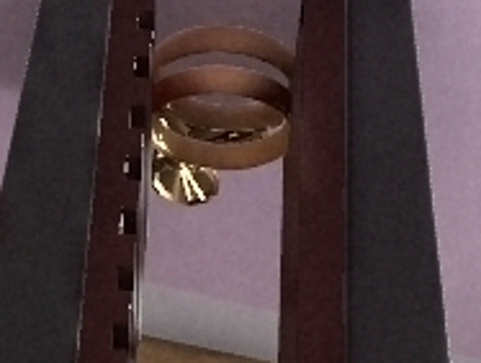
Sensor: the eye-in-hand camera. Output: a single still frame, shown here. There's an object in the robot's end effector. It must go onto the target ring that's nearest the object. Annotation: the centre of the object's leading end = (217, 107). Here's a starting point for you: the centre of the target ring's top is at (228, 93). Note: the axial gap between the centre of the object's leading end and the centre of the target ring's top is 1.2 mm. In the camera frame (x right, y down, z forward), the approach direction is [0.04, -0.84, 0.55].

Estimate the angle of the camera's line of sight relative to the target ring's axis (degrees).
57

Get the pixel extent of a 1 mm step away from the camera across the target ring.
6.9

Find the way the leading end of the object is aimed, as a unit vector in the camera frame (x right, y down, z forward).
[0.01, -0.84, 0.54]

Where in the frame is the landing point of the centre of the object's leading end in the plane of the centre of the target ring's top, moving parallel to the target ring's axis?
(218, 94)

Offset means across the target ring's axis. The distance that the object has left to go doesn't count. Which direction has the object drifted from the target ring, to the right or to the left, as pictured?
It has drifted to the left.

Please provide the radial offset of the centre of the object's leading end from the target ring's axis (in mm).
1
